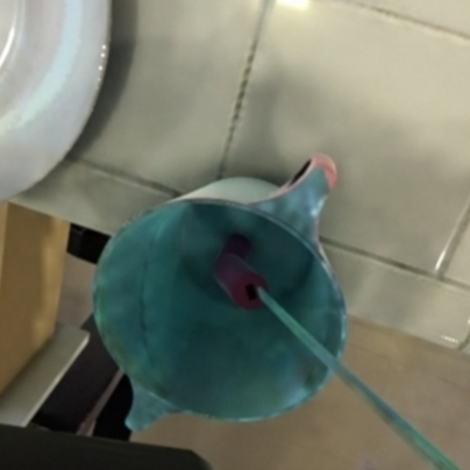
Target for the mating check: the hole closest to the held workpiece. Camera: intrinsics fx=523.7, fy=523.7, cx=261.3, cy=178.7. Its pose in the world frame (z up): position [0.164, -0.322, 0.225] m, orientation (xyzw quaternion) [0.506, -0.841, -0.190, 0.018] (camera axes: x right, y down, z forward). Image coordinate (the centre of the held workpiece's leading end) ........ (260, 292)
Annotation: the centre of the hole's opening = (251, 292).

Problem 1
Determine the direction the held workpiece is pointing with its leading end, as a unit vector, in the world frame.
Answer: [0.00, 0.52, -0.85]
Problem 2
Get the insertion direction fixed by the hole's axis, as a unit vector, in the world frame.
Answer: [0.00, 0.51, -0.86]
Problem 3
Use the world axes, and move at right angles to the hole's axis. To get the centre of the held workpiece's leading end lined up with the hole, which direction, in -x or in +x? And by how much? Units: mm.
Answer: 1 mm -x
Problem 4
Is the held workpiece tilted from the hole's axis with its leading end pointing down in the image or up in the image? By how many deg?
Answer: 0.1° down
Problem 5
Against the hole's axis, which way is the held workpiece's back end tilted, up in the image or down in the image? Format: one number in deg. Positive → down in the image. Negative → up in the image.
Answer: -0.1
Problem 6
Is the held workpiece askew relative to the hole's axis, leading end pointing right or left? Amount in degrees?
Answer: 0.6° left
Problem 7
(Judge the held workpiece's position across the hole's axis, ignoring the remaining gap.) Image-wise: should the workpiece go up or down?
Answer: Down
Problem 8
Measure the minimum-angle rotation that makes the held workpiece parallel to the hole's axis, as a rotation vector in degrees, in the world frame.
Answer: [-1, 0, 0]
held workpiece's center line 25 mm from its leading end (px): (284, 314)
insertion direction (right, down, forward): [-0.30, -0.08, 0.95]
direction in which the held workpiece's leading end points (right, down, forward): [-0.31, -0.07, 0.95]
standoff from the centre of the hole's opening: 7 mm
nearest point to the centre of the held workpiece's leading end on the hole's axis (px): (256, 297)
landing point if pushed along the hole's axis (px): (254, 287)
